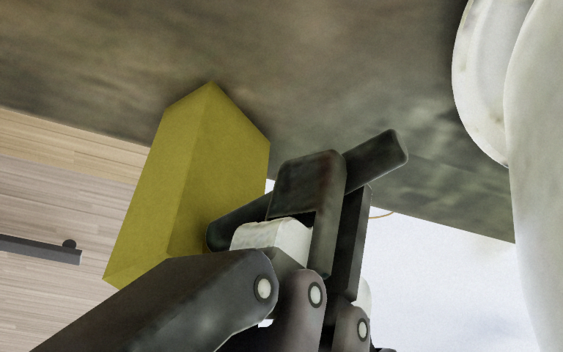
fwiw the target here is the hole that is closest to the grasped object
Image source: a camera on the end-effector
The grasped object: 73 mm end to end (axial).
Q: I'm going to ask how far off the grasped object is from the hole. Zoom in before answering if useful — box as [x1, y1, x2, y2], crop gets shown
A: [170, 180, 280, 290]
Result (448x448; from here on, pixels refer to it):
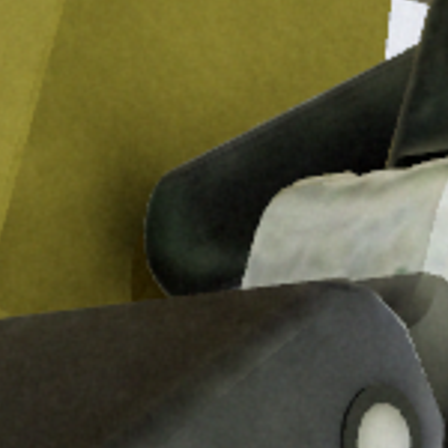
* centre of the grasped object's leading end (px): (174, 246)
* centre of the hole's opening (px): (184, 293)
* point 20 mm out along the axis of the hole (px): (372, 218)
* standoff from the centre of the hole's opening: 1.1 mm
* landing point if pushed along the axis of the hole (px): (165, 250)

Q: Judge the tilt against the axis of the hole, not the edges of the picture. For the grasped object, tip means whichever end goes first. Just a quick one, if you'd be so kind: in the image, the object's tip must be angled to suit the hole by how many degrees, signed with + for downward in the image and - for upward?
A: -4°

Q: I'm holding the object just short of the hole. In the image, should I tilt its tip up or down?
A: Up
